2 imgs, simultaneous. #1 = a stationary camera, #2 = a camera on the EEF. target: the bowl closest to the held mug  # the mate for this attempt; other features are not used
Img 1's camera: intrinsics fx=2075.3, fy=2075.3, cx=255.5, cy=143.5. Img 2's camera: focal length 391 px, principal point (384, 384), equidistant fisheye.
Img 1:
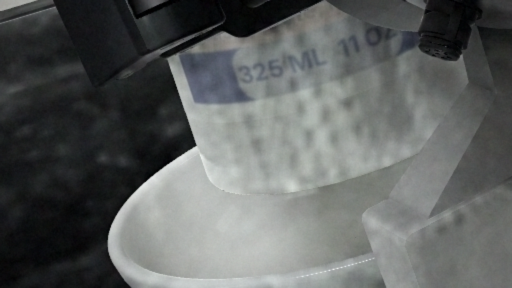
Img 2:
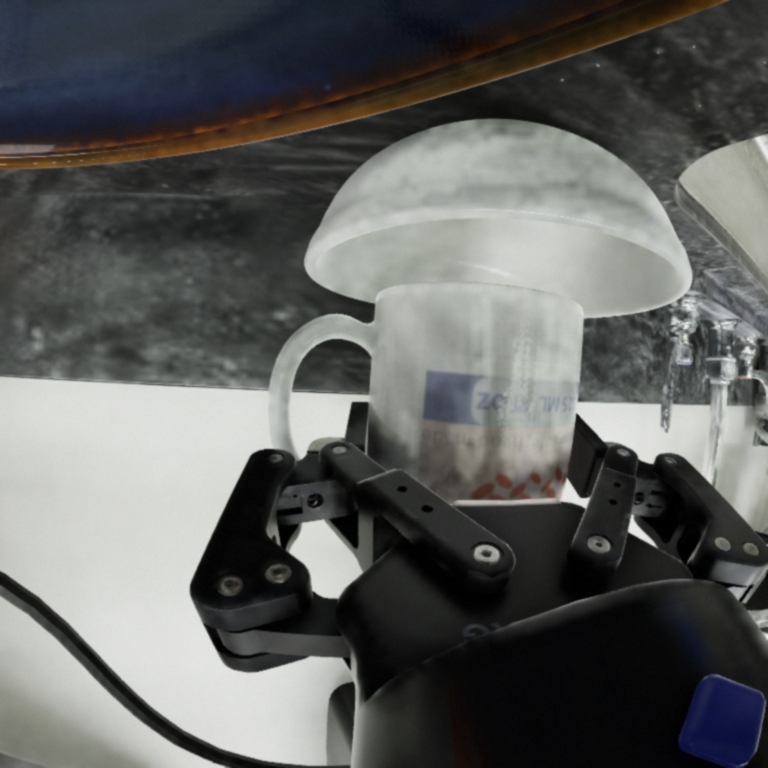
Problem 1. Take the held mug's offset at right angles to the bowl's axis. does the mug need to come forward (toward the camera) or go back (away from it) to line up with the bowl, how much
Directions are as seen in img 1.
forward, 10 mm

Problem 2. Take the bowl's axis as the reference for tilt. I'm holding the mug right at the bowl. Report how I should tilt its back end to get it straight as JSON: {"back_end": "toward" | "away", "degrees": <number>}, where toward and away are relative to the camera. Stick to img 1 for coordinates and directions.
{"back_end": "toward", "degrees": 2}

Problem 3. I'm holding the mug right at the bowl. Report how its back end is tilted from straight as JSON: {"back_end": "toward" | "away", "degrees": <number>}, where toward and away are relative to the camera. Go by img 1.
{"back_end": "away", "degrees": 2}

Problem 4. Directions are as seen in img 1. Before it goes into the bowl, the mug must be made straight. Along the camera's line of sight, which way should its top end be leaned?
Toward the camera

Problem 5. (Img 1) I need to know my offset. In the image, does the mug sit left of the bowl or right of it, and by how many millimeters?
Right of it, 2 mm

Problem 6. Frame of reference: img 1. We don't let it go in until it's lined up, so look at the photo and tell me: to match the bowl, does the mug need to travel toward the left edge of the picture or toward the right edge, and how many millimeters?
Toward the left edge, 2 mm
